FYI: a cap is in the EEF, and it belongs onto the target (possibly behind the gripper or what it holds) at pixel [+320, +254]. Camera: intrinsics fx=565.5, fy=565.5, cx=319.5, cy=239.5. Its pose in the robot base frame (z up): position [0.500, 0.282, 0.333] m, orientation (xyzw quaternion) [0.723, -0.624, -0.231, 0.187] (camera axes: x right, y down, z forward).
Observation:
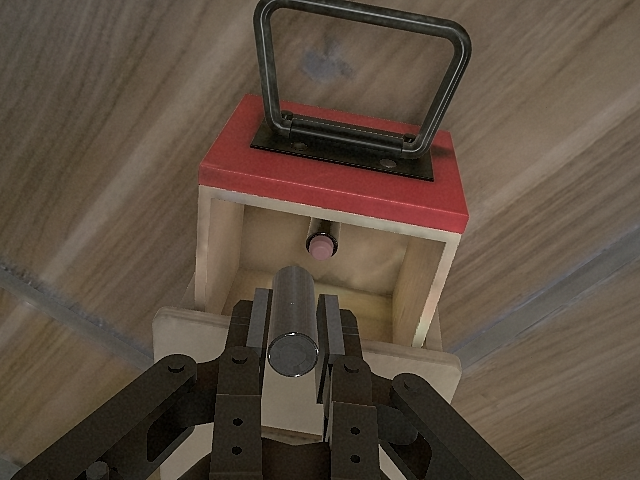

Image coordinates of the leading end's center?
[292, 284]
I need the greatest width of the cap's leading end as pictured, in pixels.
42 px
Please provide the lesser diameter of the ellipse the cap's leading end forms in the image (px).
38 px
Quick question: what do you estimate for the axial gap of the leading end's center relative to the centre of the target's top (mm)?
28.2 mm
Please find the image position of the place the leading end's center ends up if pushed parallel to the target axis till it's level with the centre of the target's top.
[300, 248]
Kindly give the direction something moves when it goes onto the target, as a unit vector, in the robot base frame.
[0.00, 0.00, -1.00]
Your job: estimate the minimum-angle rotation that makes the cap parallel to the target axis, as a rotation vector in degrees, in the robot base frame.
[-7, -14, 0]
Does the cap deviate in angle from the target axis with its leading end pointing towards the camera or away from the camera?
Away
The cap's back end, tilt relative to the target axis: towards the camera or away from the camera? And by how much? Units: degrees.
Towards, 14°
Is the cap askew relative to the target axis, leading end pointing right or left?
Left
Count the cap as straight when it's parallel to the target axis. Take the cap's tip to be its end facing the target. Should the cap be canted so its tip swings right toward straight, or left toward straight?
Right
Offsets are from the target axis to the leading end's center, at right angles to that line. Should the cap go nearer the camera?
No
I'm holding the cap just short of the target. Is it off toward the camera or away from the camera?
It's off toward the camera.
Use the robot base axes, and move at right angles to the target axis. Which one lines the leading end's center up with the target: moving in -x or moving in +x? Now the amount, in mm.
-x, 1.7 mm
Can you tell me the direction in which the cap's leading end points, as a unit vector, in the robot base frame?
[-0.24, 0.12, -0.96]
